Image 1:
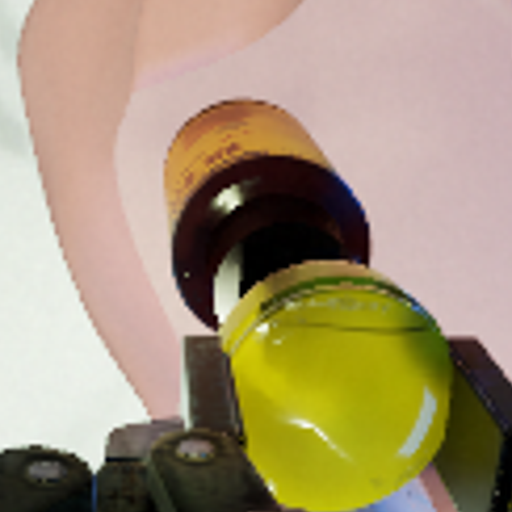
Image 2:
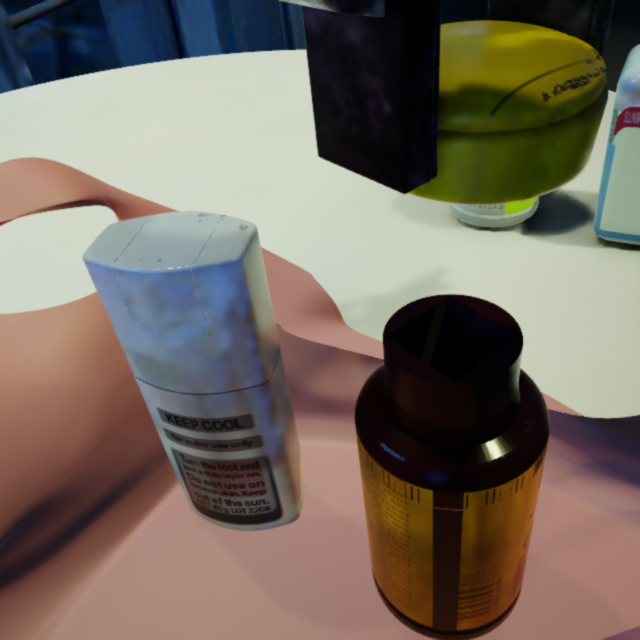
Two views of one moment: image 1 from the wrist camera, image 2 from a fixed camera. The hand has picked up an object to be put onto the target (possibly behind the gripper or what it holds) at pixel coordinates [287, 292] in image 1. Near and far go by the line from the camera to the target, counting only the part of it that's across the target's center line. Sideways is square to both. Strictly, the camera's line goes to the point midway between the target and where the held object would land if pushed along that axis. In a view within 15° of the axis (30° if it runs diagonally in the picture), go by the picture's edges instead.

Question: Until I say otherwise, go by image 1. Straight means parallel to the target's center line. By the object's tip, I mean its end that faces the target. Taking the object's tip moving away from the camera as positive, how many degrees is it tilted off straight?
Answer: 3°

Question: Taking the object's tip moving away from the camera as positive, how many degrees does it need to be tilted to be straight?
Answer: -3°

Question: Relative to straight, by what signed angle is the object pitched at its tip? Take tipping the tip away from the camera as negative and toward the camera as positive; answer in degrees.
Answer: -3°

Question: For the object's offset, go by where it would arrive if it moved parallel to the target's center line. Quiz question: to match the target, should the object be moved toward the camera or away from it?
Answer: Away from it

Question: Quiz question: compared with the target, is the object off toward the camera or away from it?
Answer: Toward it

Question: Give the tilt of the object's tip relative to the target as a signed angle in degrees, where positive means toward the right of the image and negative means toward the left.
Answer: -3°

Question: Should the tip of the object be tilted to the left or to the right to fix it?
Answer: The tip should be tilted to the right.
